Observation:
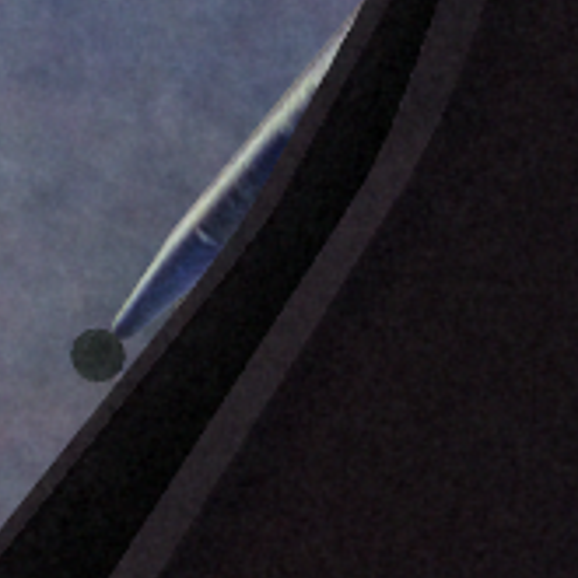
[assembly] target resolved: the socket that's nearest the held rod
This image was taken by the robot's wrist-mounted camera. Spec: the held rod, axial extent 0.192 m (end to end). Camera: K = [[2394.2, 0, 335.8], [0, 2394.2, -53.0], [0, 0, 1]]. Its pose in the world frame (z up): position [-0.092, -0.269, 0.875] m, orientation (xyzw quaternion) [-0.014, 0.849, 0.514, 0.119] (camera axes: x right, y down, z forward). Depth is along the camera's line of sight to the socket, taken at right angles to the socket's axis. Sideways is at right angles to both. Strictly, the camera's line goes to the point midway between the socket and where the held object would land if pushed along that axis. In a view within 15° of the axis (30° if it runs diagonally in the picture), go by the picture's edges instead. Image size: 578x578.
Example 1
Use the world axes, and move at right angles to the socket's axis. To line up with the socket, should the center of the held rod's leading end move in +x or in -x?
+x
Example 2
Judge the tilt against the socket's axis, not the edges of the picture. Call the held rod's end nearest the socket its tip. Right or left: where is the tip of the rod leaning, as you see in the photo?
left
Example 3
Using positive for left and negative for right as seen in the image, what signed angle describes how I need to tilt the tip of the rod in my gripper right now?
-3°
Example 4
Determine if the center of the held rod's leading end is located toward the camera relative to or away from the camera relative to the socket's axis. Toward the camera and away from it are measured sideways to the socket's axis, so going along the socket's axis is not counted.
away
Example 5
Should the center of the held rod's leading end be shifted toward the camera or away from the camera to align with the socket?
toward
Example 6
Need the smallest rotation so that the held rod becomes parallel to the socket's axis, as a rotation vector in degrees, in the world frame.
[0, 0, 3]
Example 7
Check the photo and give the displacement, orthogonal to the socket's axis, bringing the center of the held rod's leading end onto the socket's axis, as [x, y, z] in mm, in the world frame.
[1.3, -0.5, 2.1]
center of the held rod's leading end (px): [121, 331]
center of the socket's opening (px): [98, 355]
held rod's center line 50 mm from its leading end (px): [257, 177]
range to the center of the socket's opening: 23.1 cm
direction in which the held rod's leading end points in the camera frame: [-0.29, 0.38, 0.88]
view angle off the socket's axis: 16°
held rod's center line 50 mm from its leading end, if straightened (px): [222, 165]
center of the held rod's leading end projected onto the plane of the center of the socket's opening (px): [117, 337]
